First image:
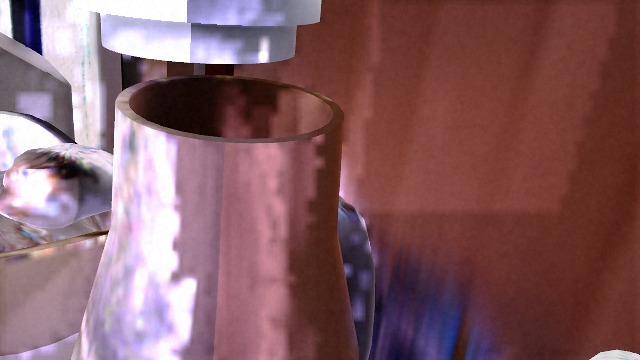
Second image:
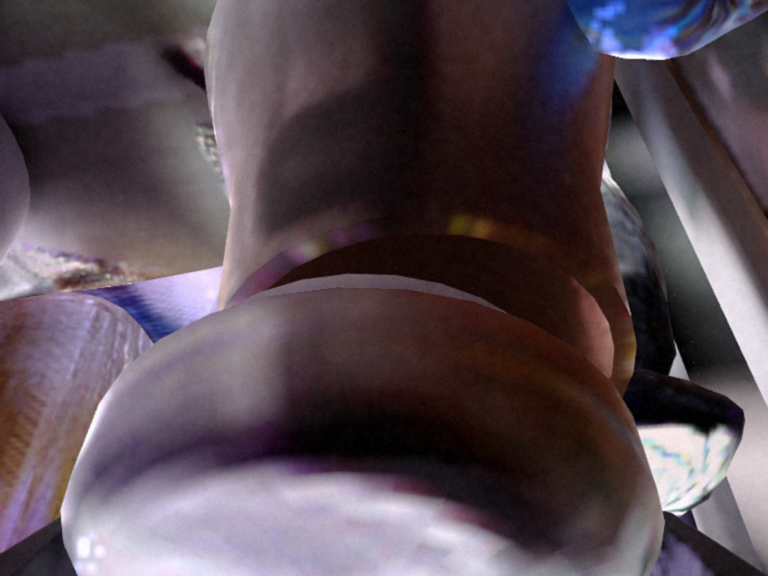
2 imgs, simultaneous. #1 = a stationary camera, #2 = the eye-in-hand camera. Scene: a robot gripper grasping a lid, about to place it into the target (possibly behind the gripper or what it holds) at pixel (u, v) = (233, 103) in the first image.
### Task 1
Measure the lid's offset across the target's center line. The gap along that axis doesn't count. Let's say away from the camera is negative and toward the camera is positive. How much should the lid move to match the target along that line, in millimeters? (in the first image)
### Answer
+6 mm

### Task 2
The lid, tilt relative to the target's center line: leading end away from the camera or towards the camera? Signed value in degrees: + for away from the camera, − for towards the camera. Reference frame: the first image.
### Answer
-4

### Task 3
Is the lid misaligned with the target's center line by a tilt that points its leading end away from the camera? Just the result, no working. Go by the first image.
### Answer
No

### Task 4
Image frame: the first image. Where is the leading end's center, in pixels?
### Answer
(201, 47)

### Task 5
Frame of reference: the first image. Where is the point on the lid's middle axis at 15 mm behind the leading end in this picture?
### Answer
(201, 2)

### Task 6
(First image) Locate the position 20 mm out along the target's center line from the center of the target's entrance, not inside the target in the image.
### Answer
(236, 47)

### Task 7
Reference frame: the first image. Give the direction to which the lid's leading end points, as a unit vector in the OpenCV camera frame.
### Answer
[-0.08, 0.94, 0.34]

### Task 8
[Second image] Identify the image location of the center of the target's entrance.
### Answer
(421, 379)

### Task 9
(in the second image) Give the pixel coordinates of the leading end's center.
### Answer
(366, 429)

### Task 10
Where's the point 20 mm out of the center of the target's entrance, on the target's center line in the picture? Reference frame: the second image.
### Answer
(425, 470)

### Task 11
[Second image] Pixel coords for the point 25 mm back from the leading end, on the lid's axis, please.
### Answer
(363, 571)

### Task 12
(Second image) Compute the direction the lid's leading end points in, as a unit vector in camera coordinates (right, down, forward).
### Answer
[0.00, -0.64, 0.77]

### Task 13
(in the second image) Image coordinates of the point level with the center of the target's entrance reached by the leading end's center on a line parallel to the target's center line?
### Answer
(368, 347)

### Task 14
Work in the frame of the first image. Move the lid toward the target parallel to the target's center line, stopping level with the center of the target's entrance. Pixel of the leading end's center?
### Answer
(200, 96)
